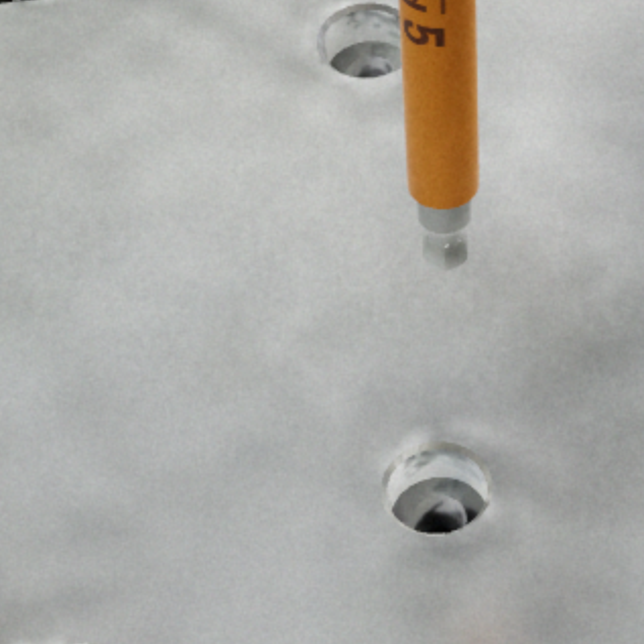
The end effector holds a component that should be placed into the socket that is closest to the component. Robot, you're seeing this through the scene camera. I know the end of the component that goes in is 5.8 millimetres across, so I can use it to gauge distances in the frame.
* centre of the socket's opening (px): (436, 488)
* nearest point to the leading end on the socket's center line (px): (422, 329)
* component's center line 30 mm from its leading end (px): (439, 54)
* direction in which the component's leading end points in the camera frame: [0.00, 0.60, 0.80]
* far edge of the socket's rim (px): (433, 446)
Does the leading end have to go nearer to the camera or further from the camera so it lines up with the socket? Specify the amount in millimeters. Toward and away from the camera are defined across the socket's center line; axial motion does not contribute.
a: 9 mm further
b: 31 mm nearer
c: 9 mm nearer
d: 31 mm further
c
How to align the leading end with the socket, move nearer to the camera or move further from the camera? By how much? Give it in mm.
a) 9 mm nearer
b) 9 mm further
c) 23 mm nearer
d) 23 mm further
a
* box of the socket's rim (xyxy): [385, 445, 487, 531]
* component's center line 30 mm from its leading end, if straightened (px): (431, 72)
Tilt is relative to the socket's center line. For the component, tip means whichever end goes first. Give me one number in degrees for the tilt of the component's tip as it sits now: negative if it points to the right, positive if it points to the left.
+2°
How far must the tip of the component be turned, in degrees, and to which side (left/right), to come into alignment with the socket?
2 degrees, right
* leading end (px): (445, 258)
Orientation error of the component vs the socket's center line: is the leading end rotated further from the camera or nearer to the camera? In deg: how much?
nearer, 5°
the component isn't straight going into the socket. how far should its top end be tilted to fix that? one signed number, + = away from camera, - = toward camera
-5°
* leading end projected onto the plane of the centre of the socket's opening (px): (457, 419)
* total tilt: 5°
